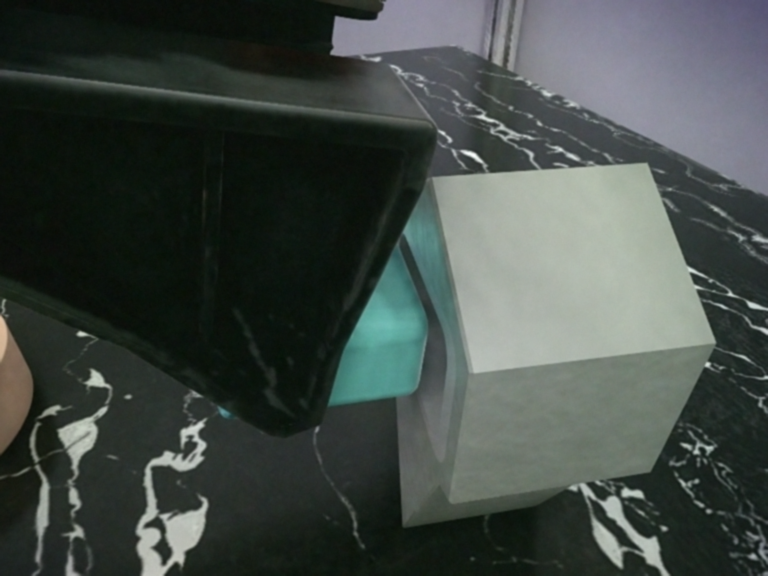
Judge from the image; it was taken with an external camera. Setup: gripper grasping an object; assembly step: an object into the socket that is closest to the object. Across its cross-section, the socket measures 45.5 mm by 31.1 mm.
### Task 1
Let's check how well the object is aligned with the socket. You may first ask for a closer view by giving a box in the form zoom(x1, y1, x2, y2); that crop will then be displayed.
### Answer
zoom(160, 106, 630, 576)
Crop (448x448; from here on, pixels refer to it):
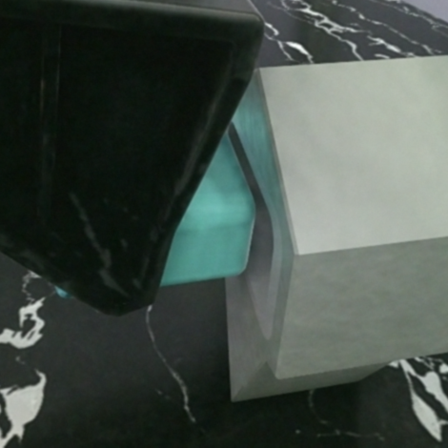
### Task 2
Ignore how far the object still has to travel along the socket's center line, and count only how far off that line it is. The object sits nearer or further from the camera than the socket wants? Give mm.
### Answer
Further, 4.4 mm.
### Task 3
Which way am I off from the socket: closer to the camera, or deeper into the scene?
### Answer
Deeper into the scene.
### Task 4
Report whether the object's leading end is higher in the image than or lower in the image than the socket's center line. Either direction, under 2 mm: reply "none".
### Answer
higher
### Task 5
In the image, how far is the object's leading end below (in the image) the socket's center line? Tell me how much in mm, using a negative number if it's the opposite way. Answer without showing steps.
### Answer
-6.0
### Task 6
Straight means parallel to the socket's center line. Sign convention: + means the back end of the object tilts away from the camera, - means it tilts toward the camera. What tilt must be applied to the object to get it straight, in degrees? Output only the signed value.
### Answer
+3
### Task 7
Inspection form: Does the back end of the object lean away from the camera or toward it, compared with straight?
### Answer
The back end leans 3° toward the camera.
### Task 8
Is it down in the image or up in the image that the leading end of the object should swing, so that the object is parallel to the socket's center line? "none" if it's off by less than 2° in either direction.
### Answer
none
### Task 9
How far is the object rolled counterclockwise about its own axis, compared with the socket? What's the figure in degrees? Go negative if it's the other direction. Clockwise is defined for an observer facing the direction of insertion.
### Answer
-2
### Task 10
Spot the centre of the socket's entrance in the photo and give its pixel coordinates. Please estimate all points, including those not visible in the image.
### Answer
(245, 212)
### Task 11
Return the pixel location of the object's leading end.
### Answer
(233, 190)
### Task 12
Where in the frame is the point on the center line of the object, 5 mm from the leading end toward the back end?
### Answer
(214, 191)
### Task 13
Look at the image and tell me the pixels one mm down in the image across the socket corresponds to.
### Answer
4.0
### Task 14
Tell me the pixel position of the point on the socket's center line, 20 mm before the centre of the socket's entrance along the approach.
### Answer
(165, 221)
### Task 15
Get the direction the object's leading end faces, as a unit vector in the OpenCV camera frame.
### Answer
[0.97, -0.08, 0.21]
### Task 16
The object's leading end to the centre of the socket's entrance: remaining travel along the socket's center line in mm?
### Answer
1.5 mm
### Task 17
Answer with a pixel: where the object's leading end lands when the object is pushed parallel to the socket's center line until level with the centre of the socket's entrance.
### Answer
(239, 189)
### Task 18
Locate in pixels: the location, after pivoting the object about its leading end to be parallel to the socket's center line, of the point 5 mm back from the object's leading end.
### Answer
(214, 192)
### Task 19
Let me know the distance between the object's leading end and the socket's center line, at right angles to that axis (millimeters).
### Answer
7.4
